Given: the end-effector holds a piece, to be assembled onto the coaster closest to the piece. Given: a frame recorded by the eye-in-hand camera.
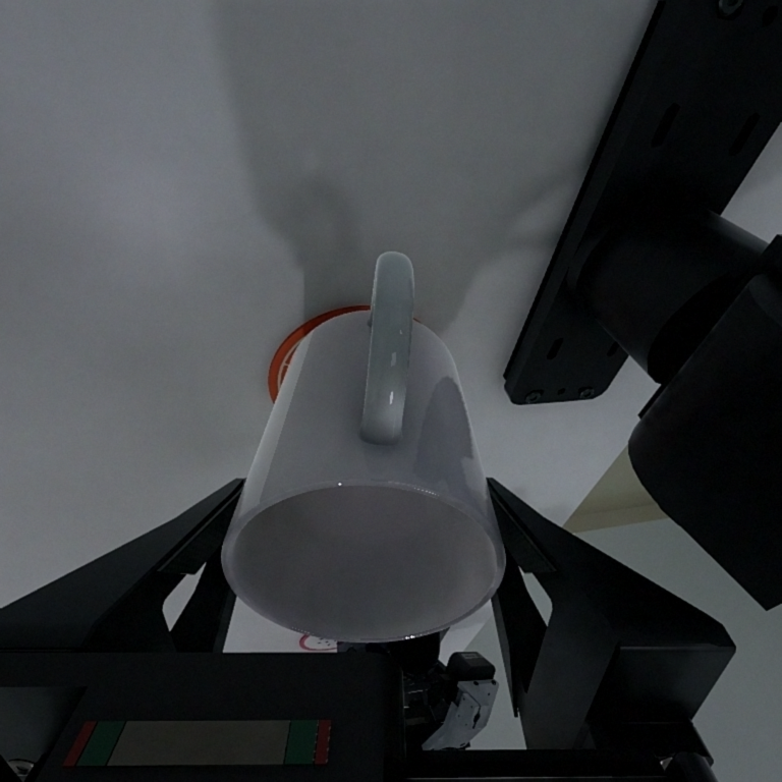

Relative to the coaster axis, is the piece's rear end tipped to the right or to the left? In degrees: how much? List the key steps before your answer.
Leading end at [373, 385]
50 mm back along its center line: [369, 461]
If it were straight, that would be at [397, 472]
The difference has a component of 23.9 px to the left
At about 2.61 px/mm, that's 23.9 / 2.61 = 9.2 mm
Its rear end leans asin(9.2 / 50) = 11° that way, so its leading end points to the right
Final answer: 11° left
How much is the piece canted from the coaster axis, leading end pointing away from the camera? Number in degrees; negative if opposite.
11
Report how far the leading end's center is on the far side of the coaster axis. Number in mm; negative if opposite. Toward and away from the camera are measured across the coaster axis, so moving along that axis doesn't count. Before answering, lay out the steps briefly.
Leading end at [373, 385], coaster at [358, 381]
Gap along the axis ≈ 34.8 mm
Pushed straight on, it lands at [360, 339]
Its miss has a component of 39.8 px nearer to the camera
Scale that way ≈ 1.37 px/mm
Offset = 39.8 / 1.37 = 29.1 mm
Final answer: -29.1
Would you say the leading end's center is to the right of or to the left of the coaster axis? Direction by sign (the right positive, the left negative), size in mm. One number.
7.1
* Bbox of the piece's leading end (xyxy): [290, 308, 456, 446]
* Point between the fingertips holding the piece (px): [368, 497]
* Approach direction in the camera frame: [-0.22, -0.69, 0.69]
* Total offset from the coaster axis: 30.0 mm
